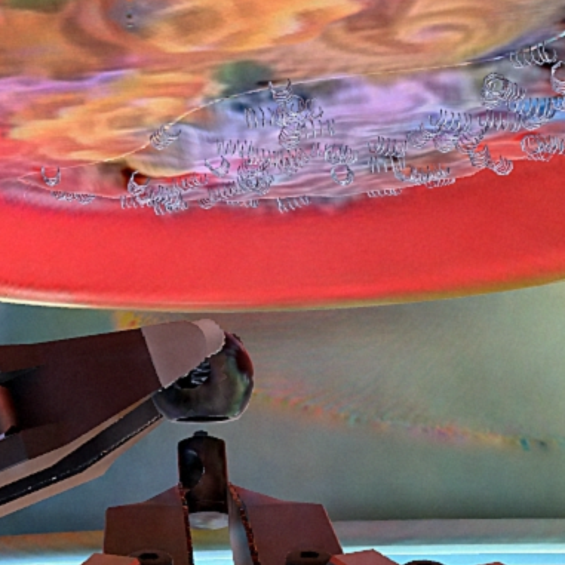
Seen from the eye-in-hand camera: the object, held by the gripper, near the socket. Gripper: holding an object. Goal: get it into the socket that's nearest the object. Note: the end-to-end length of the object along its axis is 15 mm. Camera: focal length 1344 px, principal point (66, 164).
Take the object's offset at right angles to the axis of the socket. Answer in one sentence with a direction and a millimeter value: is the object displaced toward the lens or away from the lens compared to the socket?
It is displaced 3.4 mm away from the lens.
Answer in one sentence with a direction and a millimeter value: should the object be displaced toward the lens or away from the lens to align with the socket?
It should be displaced 3.4 mm toward the lens.
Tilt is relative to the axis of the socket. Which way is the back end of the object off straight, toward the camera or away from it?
Toward the camera, by 16°.
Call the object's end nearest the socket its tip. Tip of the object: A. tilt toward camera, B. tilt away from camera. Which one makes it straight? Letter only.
A
